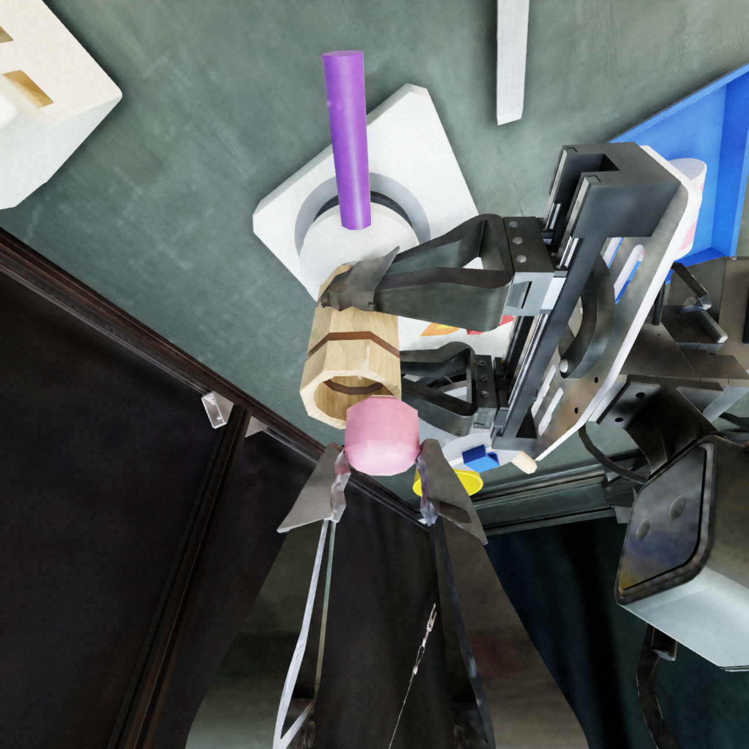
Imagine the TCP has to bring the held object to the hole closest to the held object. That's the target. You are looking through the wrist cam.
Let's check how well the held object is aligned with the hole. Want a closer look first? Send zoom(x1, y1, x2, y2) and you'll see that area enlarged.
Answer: zoom(230, 270, 500, 540)
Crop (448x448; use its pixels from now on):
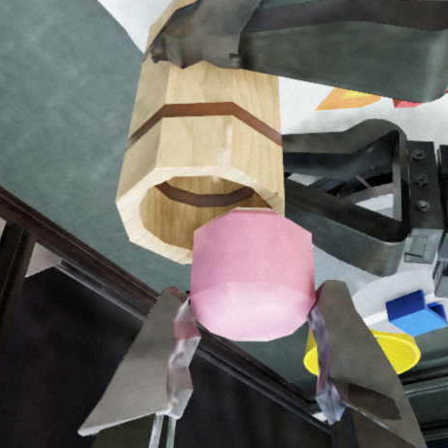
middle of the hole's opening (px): [202, 221]
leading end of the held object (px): [252, 227]
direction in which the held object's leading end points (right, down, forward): [0.02, -0.82, 0.58]
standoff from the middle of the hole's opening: 0.0063 m
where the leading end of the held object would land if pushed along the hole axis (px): [251, 206]
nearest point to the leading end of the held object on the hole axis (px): [201, 241]

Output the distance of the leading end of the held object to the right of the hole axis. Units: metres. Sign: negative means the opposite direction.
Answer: 0.0124

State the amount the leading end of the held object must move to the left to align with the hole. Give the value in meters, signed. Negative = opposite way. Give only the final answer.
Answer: 0.0124

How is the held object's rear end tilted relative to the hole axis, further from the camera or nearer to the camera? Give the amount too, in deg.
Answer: 6° further

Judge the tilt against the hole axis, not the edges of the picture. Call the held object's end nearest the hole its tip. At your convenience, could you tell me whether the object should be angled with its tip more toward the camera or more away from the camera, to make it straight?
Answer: Away

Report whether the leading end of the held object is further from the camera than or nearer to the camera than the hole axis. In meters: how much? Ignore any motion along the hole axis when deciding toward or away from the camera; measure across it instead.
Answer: 0.0067 m nearer
